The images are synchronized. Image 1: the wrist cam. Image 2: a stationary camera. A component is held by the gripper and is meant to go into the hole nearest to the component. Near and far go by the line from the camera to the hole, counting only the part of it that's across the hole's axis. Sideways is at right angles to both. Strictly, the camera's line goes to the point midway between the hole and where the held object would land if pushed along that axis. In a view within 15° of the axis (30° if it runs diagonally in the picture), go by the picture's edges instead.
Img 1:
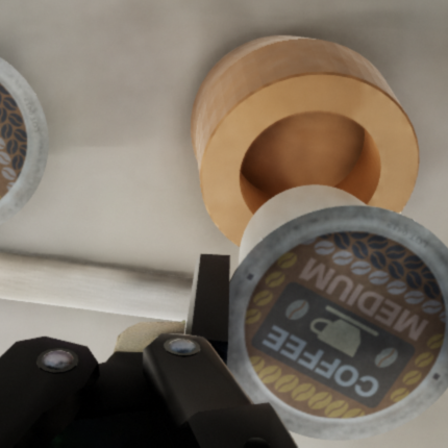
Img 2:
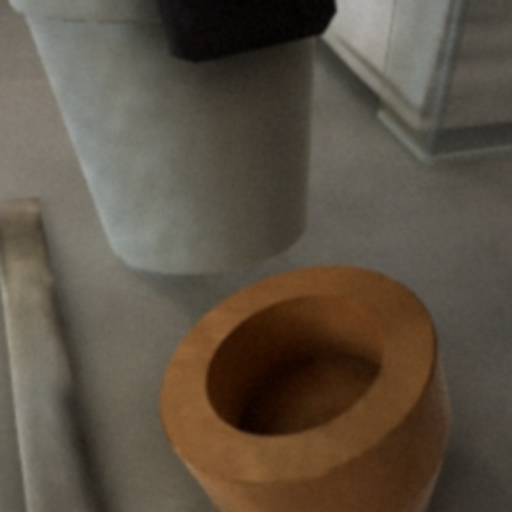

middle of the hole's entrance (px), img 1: [310, 175]
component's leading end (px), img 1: [311, 253]
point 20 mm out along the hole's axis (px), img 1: [322, 212]
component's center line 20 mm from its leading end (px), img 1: [324, 282]
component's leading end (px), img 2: [211, 229]
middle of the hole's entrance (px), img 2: [293, 359]
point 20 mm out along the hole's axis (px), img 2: [263, 293]
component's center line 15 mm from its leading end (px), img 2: [198, 149]
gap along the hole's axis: 35.1 mm
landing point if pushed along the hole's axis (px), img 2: [271, 354]
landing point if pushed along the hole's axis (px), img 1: [290, 183]
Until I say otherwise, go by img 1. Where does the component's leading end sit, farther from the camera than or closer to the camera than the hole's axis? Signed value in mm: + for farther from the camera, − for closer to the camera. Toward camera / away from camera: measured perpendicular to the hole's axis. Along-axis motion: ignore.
0.6
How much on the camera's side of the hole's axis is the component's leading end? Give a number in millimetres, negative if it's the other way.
-0.6
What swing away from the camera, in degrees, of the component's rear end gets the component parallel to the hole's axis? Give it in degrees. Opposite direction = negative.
16.2
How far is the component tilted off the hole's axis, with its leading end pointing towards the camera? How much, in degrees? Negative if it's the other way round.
-16.2
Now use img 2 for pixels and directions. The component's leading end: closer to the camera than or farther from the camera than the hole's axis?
farther
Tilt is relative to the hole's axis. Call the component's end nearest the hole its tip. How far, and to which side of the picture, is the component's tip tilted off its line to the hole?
15.3° to the left
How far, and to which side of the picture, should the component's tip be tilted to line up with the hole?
15.3° to the right
